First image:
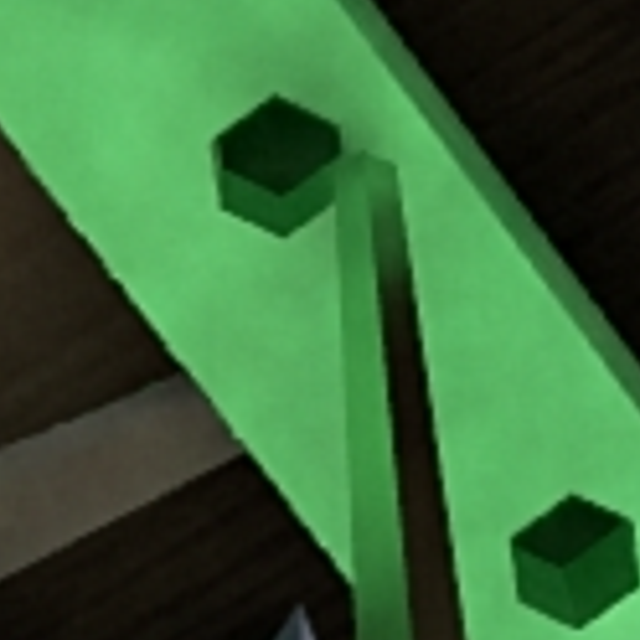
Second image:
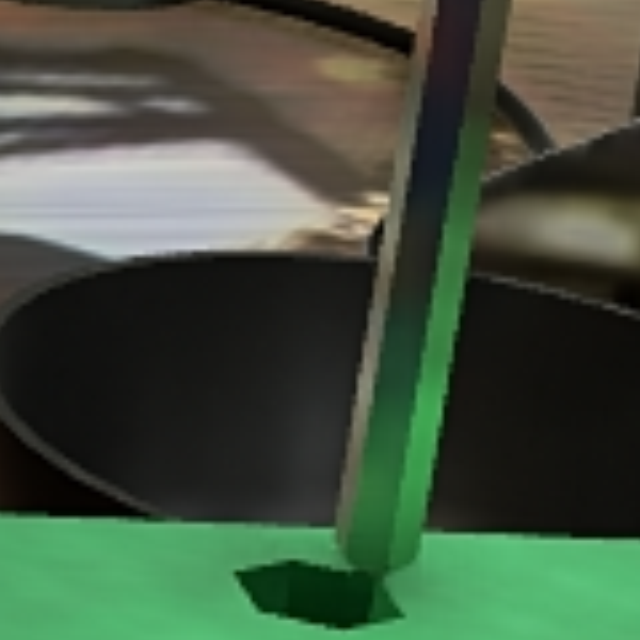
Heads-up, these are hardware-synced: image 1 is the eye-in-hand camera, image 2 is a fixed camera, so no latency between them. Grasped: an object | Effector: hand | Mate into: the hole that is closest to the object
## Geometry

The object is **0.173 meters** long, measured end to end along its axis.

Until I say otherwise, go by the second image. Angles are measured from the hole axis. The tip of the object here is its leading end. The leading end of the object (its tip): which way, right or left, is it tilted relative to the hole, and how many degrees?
Right, 2°
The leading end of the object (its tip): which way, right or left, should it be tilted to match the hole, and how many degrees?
Left, 2°
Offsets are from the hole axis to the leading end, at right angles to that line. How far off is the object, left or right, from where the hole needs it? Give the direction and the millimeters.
2.5 mm right
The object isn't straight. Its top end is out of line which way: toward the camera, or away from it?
away
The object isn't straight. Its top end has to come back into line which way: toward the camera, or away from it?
toward
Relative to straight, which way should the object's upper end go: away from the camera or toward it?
Its upper end should go toward the camera.
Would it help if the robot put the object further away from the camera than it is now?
No
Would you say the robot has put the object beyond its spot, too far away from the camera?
Yes
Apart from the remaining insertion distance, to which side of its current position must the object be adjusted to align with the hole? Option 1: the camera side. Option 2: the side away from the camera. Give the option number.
1
